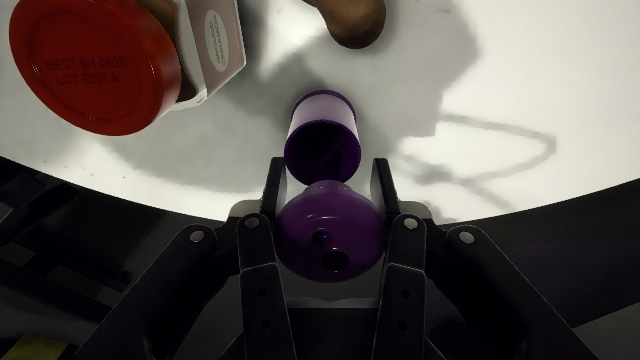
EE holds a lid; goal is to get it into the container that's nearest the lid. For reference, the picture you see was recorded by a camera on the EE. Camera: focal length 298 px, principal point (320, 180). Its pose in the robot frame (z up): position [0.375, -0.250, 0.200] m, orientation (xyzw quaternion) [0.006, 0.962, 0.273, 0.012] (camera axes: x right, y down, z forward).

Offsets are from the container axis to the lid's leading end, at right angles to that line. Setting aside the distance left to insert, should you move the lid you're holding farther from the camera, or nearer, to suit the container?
Nearer
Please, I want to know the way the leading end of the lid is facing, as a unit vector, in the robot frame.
[0.02, 0.00, -1.00]
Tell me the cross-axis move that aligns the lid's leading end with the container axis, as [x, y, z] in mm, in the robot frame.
[3.1, -9.6, 0.0]
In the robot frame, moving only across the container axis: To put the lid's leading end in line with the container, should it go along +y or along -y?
-y
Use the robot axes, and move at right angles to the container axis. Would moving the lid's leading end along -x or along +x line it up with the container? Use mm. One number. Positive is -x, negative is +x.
-3.1
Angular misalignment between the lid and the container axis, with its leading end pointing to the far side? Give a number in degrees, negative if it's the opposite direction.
-0.2
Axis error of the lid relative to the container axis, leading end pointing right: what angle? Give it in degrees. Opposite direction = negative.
-1.1
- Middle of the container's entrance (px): (322, 156)
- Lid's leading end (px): (328, 206)
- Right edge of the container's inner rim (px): (358, 156)
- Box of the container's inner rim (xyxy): [286, 122, 358, 186]
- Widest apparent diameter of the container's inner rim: 72 px
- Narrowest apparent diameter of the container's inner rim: 64 px
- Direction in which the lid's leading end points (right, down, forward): [0.00, -0.53, 0.85]
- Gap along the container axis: 32.7 mm
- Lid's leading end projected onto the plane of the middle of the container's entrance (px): (328, 171)
